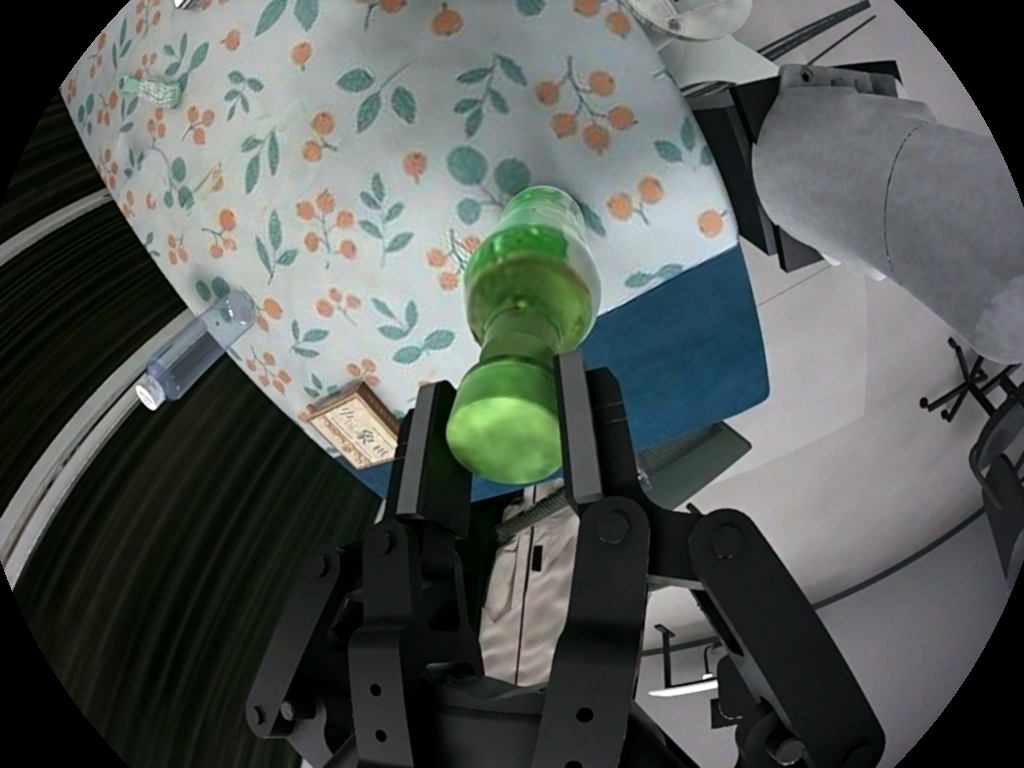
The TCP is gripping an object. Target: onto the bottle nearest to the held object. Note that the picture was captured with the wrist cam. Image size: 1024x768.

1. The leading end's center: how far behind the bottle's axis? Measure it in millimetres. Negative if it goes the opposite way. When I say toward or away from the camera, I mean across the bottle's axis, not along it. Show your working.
Leading end at (514, 401), bottle at (517, 367)
Gap along the axis ≈ 20.6 mm
Pushed straight on, it lands at (521, 358)
Its miss has a component of 9.2 px toward the viewer
Scale that way ≈ 2.6 px/mm
Offset = 9.2 / 2.6 = 3.5 mm
So: -3.5
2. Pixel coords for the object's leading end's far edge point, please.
(507, 440)
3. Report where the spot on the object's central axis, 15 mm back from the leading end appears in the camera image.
(507, 441)
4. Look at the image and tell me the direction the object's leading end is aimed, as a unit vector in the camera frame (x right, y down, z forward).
[0.11, -0.60, 0.80]
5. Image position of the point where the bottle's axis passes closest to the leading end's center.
(510, 410)
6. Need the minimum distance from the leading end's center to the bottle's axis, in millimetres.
3.6 mm
